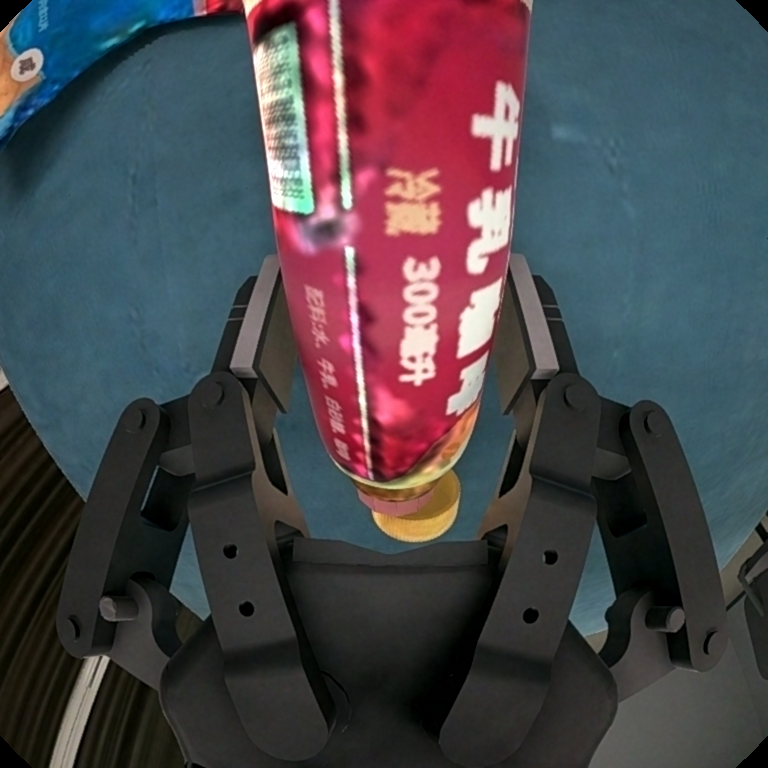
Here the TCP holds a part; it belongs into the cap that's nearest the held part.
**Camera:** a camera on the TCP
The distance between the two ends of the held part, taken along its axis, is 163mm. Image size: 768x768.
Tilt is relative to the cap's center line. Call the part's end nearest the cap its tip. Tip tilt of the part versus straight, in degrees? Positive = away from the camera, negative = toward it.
+11°
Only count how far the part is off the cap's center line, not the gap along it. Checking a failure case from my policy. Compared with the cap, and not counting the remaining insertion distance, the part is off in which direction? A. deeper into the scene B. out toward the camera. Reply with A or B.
B
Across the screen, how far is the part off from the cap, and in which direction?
8.3 mm to the left
